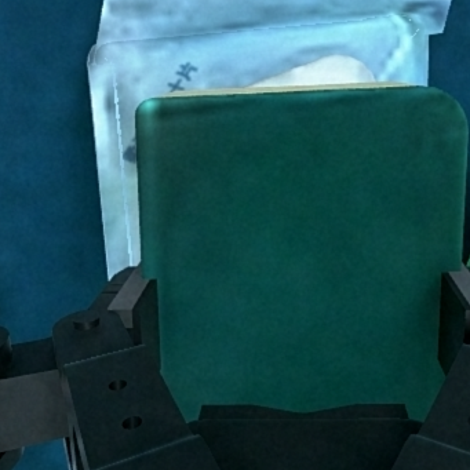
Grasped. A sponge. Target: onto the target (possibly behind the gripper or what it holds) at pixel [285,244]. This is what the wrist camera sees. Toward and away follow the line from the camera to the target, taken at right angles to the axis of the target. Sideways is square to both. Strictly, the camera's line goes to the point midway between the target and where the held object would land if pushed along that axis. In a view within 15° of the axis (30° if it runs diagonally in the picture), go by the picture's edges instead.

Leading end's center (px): (295, 263)
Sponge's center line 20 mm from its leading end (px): (299, 290)
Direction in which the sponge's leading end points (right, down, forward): [-0.07, -0.17, 0.98]
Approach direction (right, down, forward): [-0.20, -0.15, 0.97]
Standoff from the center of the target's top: 18.2 mm
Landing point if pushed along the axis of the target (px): (285, 245)
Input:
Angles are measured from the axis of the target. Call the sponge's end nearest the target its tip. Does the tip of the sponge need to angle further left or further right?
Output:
Further left
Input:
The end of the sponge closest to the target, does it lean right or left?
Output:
It leans right.
